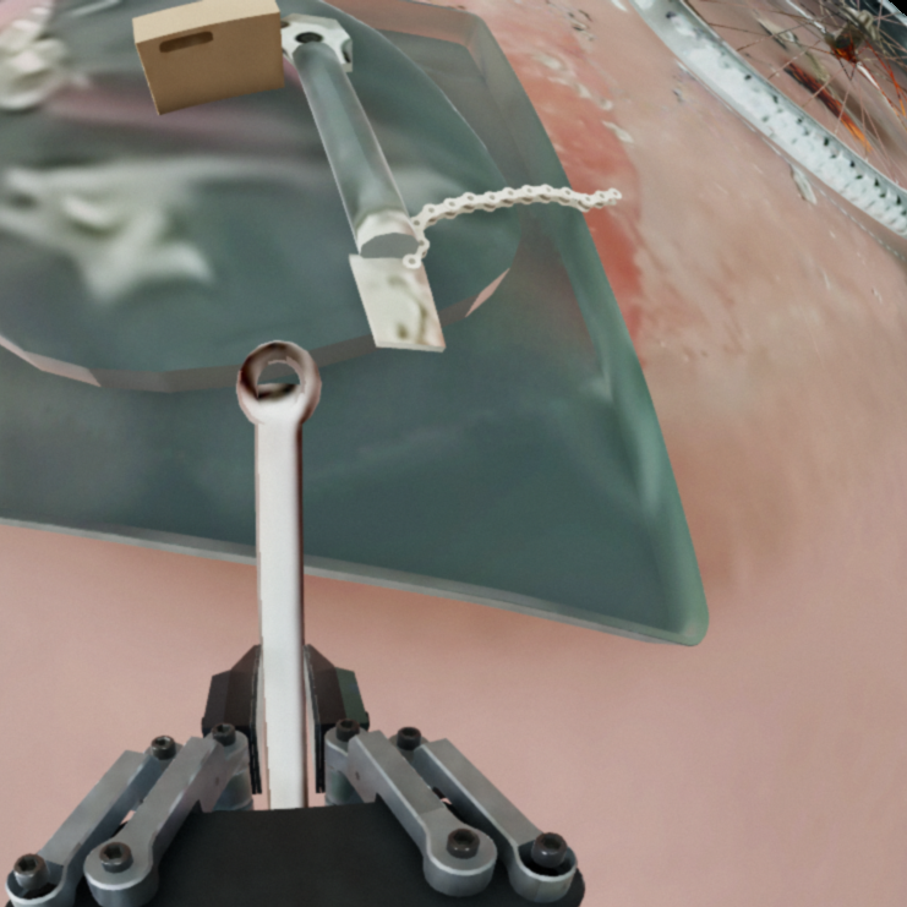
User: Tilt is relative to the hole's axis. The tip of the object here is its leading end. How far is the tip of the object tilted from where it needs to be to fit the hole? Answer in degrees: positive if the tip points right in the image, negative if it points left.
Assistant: +13.4°

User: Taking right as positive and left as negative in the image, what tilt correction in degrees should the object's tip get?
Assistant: -13.4°

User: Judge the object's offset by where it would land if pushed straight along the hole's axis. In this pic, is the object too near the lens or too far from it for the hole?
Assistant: Too near

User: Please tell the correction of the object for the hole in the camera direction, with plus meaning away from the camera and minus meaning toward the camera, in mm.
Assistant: +13.3 mm

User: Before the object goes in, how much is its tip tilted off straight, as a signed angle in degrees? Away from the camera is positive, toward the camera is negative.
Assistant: -11.2°

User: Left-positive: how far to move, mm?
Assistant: 7.6 mm

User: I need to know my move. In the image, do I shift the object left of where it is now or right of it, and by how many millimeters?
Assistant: Left of it, 7.6 mm

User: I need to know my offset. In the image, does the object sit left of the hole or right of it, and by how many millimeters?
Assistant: Right of it, 7.6 mm
